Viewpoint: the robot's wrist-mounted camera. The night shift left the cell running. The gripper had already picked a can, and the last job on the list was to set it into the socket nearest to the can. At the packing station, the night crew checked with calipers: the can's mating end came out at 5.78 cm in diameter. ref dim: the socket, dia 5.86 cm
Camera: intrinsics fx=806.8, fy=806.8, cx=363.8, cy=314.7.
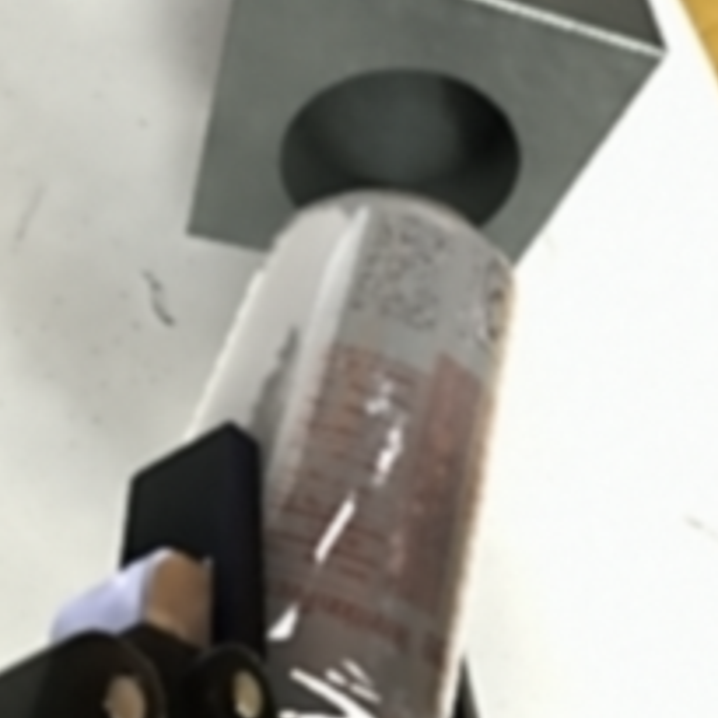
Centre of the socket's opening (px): (399, 170)

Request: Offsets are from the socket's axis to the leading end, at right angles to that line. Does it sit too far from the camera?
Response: Yes.

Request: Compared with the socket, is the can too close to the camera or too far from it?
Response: Too far
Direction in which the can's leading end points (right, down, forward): [0.25, -0.79, 0.57]
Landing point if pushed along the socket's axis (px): (400, 184)
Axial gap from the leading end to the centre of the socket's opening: 25 mm

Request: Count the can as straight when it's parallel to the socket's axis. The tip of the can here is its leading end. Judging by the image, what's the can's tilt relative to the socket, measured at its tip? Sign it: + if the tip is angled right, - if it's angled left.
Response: 13°

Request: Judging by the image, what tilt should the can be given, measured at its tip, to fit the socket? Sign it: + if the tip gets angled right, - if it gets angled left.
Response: -13°
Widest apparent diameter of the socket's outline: 242 px
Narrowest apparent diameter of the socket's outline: 182 px
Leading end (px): (400, 261)
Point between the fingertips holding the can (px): (307, 520)
